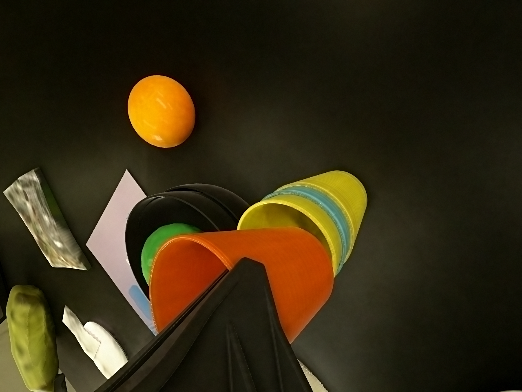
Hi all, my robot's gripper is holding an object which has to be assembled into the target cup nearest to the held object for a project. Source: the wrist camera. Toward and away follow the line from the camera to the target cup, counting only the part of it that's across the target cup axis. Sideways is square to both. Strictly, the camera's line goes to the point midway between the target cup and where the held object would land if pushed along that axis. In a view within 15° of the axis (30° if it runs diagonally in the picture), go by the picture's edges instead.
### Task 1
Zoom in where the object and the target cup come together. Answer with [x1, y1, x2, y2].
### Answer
[200, 120, 460, 380]
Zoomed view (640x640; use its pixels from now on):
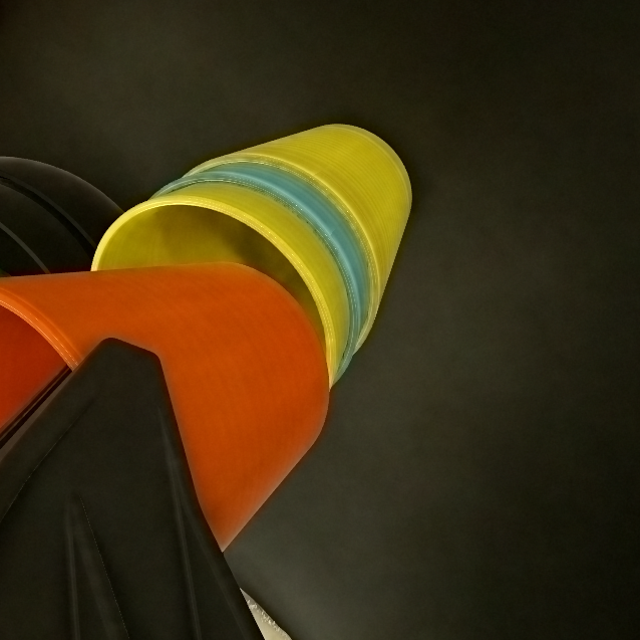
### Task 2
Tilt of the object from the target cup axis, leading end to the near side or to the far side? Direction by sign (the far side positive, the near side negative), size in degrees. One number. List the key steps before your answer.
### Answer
If it were straight, the object would be seen about 41° from end-on
It's seen about 39° from end-on
Its back end leans 41 - 39 = 2° to the near side, so its leading end points to the far side
Answer: 2
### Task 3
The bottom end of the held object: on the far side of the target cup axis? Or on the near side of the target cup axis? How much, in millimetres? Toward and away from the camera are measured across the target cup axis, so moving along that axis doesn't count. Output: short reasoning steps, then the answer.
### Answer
Leading end at (238, 363), target cup at (202, 326)
Gap along the axis ≈ 11.5 mm
Pushed straight in, it lands at (256, 343)
Its miss has a component of 26.4 px to the near side
Scale that way ≈ 2.77 px/mm
Offset = 26.4 / 2.77 = 9.5 mm
Answer: 9.5 mm to the near side
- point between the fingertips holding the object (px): (112, 356)
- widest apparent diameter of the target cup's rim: 262 px
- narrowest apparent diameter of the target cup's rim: 197 px
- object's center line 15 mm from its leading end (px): (204, 380)
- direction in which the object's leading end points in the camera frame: [0.65, -0.12, 0.75]
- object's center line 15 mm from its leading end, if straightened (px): (212, 393)
